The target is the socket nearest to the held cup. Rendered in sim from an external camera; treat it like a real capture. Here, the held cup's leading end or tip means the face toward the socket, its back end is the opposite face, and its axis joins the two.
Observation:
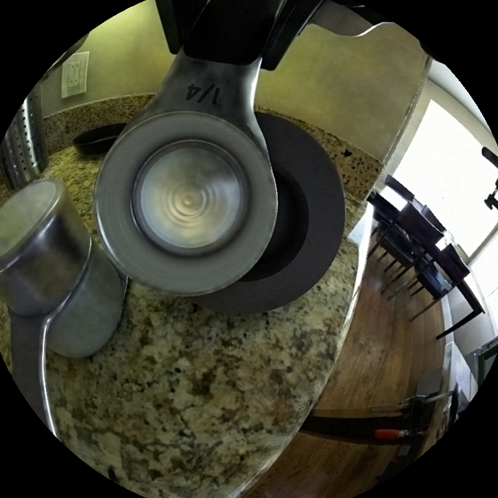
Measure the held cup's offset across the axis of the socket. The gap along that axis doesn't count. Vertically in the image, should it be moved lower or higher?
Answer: Lower
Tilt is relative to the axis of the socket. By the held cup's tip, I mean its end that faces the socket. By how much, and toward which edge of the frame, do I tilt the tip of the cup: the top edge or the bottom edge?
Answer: 3.8° toward the bottom edge
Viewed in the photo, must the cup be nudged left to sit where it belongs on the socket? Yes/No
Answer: No
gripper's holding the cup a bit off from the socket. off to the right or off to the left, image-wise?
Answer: to the left
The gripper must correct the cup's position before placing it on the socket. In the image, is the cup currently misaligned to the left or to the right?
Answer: To the left
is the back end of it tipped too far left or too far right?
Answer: right
